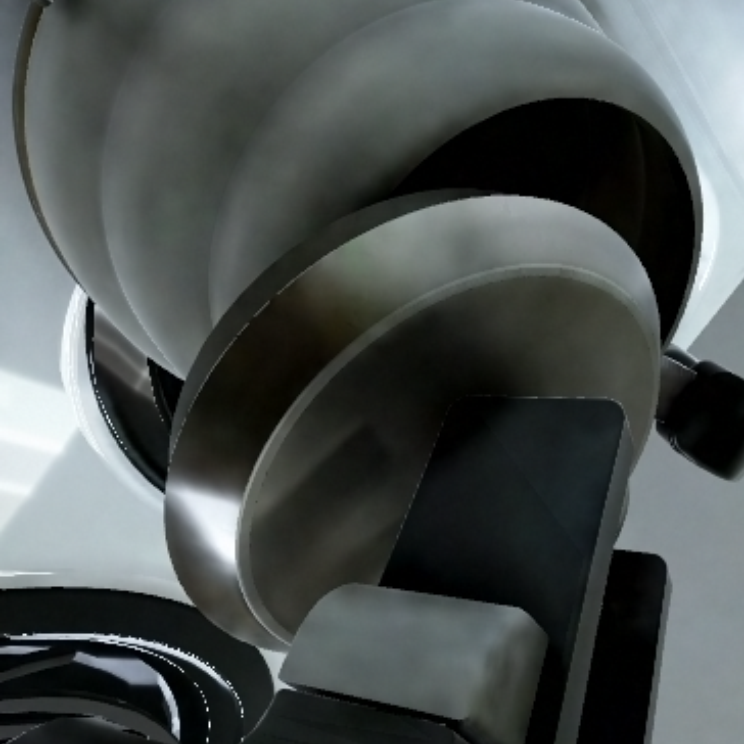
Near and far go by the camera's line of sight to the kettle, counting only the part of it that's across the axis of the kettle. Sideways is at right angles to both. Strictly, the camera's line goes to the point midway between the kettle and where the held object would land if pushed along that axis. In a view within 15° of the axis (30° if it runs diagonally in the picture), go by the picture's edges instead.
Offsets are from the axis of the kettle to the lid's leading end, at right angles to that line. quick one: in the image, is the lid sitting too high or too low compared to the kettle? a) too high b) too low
b
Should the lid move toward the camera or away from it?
away
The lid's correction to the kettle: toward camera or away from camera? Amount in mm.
Away from camera, 8.0 mm.
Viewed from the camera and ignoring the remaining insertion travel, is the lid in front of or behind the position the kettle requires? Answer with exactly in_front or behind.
in_front
